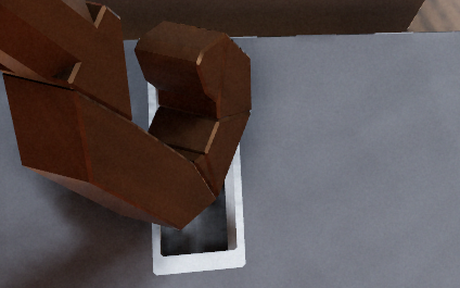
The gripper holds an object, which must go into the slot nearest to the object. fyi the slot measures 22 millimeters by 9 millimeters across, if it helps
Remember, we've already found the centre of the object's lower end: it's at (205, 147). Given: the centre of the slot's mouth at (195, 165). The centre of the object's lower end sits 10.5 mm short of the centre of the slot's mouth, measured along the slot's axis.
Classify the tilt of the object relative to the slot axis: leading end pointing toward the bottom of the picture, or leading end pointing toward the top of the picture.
Down

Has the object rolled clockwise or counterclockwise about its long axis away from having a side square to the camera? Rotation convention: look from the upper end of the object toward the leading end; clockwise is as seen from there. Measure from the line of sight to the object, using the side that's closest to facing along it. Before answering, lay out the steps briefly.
Across its leading end, its midline runs from (182, 204) to (227, 92)
Square to the camera, that would run from (166, 196) to (243, 99)
So it's rolled about 19° counterclockwise
Final answer: Counterclockwise

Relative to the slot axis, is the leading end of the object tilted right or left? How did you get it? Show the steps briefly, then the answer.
Leading end at (205, 147)
30 mm back along its center line: (67, 48)
If it were straight, that would be at (214, 75)
The difference has a component of 151.5 px left
At about 11.53 px/mm, that's 151.5 / 11.53 = 13.1 mm
Its upper end leans asin(13.1 / 30) = 26° that way, so its leading end points right
Final answer: Right

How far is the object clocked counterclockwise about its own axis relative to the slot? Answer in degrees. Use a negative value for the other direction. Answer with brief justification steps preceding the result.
Across its leading end, its midline runs from (182, 204) to (227, 92)
Matched to the slot, that would run from (206, 204) to (204, 92)
So it's rolled about 24° clockwise
Final answer: -24

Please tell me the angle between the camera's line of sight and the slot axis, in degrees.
12 degrees

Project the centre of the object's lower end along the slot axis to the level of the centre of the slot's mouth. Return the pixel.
(203, 165)

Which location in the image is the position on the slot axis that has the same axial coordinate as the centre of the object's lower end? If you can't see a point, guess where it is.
(197, 146)
